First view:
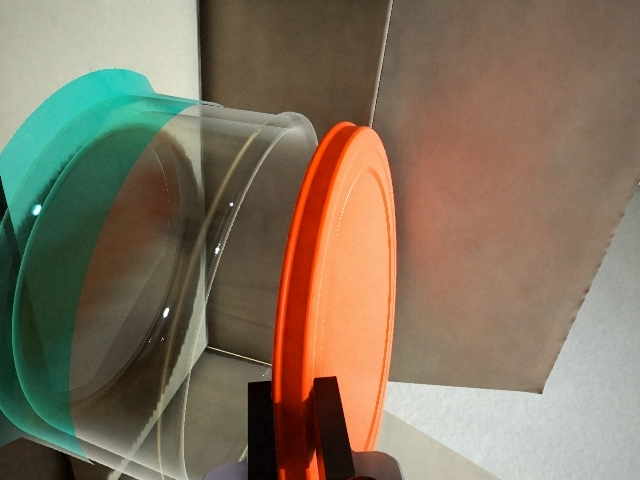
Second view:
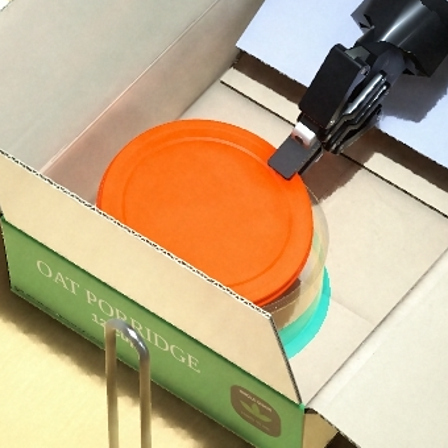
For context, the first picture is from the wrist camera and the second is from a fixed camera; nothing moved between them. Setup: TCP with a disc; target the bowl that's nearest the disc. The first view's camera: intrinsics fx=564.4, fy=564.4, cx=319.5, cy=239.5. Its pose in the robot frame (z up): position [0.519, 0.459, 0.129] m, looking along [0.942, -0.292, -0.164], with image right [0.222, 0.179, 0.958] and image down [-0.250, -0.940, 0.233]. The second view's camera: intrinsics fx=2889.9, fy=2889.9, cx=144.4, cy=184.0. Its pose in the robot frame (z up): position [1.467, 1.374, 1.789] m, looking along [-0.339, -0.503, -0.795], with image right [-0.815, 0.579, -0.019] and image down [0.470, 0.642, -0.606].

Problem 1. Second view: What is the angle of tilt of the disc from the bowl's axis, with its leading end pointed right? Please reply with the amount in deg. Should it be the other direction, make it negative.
-10

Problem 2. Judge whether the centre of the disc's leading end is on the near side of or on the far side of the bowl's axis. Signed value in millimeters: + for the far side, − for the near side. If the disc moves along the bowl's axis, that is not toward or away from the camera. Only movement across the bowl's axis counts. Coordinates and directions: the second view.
-6.0

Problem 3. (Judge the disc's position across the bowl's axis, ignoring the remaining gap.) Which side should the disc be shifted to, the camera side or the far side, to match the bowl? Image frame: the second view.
The far side, 6.0 mm.

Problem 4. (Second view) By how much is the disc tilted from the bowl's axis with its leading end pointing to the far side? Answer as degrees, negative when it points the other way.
7

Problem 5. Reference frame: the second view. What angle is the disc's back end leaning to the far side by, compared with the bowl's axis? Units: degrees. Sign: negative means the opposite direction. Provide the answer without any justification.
-7

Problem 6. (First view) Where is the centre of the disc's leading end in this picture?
(342, 319)

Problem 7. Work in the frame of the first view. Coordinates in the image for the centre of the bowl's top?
(267, 305)

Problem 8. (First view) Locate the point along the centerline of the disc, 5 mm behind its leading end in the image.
(354, 320)

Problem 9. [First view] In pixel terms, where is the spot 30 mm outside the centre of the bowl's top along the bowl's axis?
(341, 325)

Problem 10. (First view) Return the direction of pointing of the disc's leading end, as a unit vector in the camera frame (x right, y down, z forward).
[-0.96, -0.05, 0.29]

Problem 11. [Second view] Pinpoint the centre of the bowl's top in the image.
(227, 234)

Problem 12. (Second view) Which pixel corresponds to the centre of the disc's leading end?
(205, 217)

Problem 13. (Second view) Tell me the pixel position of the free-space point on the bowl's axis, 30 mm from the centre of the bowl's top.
(227, 209)

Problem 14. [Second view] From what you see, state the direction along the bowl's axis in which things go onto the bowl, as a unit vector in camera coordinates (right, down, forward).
[0.02, 0.61, 0.80]

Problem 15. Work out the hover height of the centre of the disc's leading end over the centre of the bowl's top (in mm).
28.4 mm

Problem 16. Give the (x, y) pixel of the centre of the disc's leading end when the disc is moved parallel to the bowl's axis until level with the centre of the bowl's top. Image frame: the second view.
(205, 240)

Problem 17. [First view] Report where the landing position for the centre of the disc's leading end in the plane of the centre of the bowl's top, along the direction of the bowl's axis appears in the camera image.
(277, 302)
